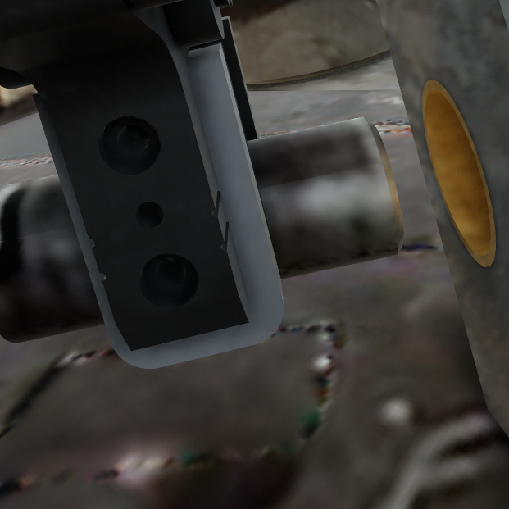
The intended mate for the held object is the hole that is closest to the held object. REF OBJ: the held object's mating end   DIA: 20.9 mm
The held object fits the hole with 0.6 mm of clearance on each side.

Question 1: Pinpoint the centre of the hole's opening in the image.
(454, 170)

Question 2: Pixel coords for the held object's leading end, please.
(385, 182)

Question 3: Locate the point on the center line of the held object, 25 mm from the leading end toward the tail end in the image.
(225, 216)

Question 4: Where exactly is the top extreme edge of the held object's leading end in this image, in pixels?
(368, 115)

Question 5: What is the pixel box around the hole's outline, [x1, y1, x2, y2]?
[425, 89, 490, 255]

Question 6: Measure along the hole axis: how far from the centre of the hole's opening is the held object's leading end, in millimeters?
7.7 mm

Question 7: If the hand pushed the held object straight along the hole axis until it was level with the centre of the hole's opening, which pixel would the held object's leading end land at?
(434, 170)

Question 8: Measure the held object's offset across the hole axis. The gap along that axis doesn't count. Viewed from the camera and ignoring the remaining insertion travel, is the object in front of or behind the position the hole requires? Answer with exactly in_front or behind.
behind

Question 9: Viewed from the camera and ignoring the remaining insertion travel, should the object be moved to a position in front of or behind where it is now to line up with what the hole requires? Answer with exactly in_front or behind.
in_front

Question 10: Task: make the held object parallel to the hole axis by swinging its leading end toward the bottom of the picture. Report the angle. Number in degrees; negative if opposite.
-1.4

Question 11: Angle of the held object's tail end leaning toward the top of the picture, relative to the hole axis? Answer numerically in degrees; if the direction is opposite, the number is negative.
1.4
